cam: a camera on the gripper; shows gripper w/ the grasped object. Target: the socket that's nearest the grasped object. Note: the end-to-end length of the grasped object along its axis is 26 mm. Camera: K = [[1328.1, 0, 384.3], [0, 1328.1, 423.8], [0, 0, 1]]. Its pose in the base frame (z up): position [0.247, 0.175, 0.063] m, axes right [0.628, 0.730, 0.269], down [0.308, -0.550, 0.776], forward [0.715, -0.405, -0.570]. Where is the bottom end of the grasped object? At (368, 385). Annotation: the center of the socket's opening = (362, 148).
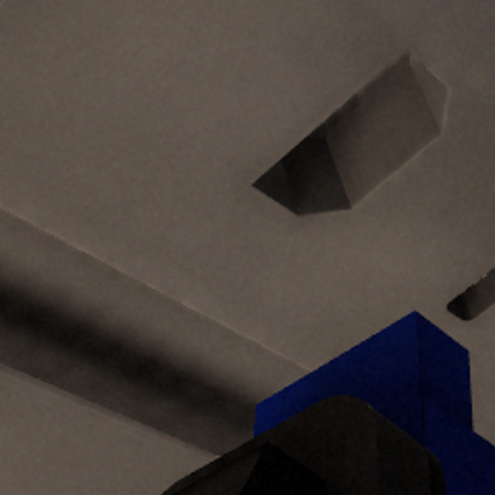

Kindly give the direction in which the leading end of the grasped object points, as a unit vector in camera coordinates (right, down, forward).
[0.00, -0.80, 0.60]

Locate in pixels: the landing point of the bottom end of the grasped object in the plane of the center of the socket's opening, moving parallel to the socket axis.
(285, 144)

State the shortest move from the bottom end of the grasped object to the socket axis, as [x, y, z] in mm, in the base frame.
[6.2, 3.9, 0.0]

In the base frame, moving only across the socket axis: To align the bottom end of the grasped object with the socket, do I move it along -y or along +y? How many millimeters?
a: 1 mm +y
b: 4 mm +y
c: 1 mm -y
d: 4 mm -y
b

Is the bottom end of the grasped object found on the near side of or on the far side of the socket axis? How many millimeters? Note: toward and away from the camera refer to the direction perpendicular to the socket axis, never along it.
Near side, 4 mm

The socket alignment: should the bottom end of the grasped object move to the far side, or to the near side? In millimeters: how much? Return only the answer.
Far side, 4 mm

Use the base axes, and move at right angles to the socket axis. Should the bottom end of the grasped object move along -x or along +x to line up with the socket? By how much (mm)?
+x, 6 mm

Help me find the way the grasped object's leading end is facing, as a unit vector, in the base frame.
[0.18, 0.19, -0.96]

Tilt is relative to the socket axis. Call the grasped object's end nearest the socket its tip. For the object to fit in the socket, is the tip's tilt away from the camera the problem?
Yes

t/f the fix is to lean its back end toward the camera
false

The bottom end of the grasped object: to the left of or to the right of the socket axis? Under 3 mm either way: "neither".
Left

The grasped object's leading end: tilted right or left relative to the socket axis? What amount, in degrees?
Right, 14.8°
